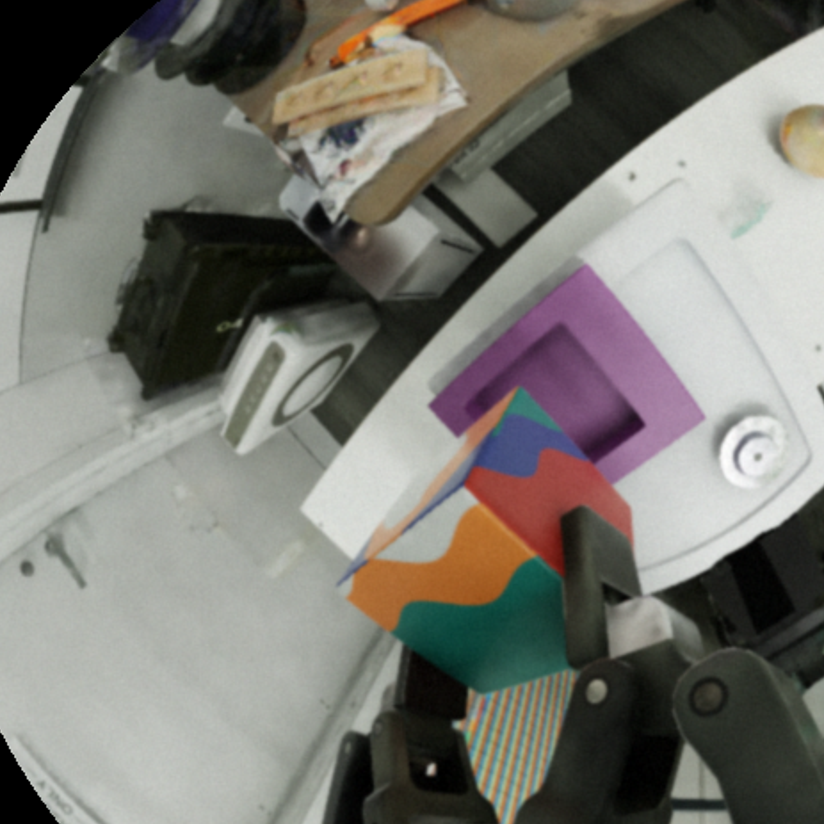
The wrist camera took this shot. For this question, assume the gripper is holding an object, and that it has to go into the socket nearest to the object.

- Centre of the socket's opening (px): (553, 415)
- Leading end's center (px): (517, 494)
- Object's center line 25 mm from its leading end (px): (501, 540)
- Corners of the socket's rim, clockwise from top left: (461, 406), (560, 320), (646, 425), (545, 498)
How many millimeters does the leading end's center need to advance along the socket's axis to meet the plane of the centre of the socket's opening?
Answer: Can't tell exactly at this size: probably 45 to 65 mm. A closer look would settle it.
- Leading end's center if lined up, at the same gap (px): (538, 467)
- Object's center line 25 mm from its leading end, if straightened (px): (503, 534)
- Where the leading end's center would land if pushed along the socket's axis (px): (537, 435)
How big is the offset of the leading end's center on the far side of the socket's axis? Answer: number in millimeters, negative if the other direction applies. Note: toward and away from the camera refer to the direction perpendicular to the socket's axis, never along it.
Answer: 12
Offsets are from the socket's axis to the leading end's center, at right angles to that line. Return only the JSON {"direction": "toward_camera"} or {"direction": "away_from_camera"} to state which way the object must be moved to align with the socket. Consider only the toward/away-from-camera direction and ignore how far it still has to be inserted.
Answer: {"direction": "toward_camera"}
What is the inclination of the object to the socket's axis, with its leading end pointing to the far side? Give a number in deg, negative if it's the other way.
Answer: -5
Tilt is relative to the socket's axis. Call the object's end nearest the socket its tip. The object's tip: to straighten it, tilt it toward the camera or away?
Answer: Away, by 5°.
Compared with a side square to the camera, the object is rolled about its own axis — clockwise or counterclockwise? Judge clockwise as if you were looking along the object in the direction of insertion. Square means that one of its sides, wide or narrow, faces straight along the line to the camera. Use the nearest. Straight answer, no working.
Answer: Clockwise
